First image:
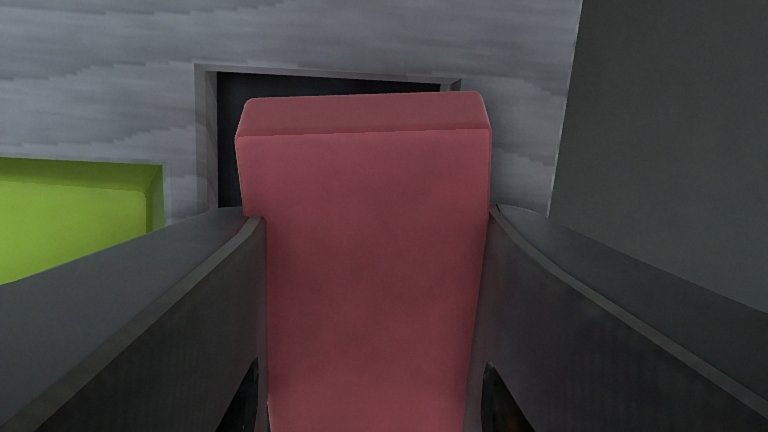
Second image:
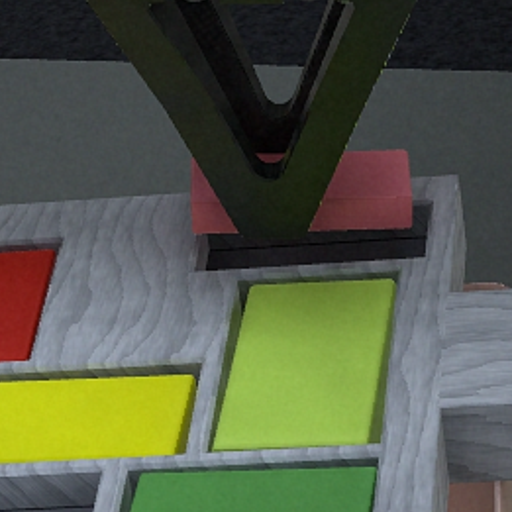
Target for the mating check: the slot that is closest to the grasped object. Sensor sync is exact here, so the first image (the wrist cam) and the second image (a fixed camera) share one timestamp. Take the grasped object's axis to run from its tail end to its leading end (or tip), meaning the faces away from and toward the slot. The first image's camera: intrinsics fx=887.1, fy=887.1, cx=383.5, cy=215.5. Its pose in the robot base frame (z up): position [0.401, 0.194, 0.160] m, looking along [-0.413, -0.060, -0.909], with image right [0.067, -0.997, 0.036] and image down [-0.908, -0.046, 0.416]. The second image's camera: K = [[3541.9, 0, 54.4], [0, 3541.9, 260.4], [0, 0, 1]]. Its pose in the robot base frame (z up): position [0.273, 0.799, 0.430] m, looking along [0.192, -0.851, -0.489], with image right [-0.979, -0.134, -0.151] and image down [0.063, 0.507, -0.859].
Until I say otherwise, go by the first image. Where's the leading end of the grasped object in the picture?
(372, 308)

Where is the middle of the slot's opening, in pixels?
(318, 307)

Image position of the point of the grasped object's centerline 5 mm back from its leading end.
(372, 342)

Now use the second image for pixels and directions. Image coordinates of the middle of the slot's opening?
(312, 235)

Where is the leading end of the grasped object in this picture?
(301, 208)

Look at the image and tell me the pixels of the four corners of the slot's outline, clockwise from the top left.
(202, 215), (431, 200), (426, 256), (191, 271)

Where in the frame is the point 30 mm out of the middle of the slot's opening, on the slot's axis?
(294, 101)

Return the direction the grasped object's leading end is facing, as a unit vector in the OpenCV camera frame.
[0.05, 0.86, 0.52]

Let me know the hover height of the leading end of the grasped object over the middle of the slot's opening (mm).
3.5 mm

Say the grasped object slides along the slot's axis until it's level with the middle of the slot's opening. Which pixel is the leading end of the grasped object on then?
(303, 223)

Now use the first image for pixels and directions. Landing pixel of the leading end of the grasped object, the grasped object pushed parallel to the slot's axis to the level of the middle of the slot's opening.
(371, 290)

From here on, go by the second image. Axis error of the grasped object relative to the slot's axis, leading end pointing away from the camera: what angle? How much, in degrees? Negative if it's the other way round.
1

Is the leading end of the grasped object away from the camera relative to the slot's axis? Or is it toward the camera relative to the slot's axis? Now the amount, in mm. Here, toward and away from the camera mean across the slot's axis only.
Away, 5.2 mm

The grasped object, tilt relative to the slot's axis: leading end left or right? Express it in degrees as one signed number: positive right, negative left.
-6

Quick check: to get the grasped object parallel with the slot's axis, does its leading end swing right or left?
Right

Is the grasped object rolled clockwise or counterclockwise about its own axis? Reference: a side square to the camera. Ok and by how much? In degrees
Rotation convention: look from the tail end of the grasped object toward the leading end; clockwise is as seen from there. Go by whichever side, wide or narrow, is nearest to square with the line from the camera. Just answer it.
Counterclockwise, 1°

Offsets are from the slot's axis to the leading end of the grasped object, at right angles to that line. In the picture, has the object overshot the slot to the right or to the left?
It has overshot to the left.

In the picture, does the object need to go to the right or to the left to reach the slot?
It needs to go to the right.

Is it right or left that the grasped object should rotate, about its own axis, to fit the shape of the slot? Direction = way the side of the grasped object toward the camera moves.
Left

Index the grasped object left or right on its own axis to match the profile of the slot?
Left
